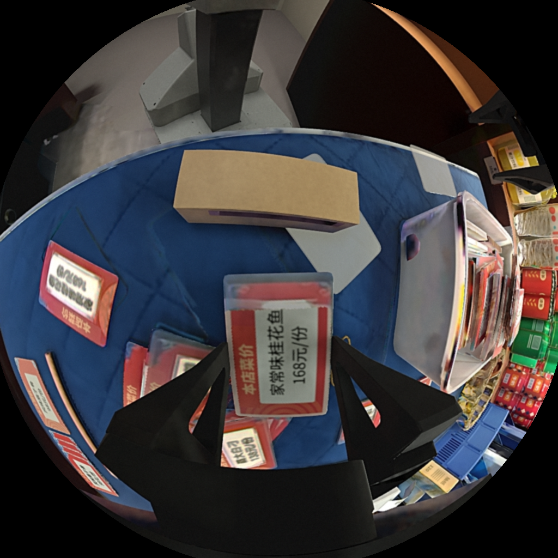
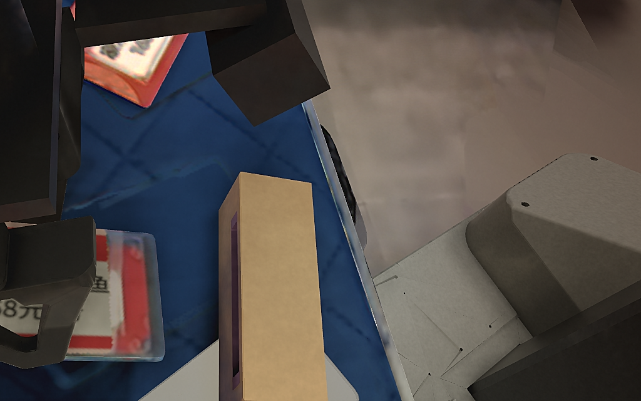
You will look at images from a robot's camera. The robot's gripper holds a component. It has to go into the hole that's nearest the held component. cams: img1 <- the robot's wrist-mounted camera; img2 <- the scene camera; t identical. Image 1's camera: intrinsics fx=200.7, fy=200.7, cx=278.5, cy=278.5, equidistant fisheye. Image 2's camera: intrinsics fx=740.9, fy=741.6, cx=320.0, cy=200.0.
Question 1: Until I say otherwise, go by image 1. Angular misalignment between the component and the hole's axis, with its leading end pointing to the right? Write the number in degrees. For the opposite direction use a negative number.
-4
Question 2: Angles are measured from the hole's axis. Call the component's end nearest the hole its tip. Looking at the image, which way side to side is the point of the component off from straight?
Left
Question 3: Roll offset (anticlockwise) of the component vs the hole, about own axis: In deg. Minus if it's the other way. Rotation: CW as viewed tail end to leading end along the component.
13
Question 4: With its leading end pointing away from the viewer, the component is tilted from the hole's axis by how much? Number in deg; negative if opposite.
1
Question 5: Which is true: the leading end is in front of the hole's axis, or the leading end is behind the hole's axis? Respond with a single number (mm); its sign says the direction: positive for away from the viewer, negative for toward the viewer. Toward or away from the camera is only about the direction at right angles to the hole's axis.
3.2
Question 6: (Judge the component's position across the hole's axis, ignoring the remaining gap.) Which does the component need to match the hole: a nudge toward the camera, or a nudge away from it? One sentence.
It needs a nudge toward the camera.
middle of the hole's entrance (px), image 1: (279, 217)
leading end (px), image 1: (277, 273)
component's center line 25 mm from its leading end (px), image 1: (278, 318)
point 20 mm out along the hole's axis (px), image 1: (278, 254)
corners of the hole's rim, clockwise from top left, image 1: (217, 211), (337, 222), (331, 225), (218, 215)
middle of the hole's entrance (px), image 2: (235, 295)
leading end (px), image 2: (159, 293)
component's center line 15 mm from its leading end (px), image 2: (120, 291)
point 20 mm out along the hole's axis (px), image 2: (186, 290)
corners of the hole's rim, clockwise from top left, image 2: (236, 220), (239, 371), (232, 378), (231, 229)
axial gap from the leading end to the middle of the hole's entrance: 29.8 mm
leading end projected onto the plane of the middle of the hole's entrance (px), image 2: (232, 300)
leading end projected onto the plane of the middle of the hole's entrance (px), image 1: (280, 218)
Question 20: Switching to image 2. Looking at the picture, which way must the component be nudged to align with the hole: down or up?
Up
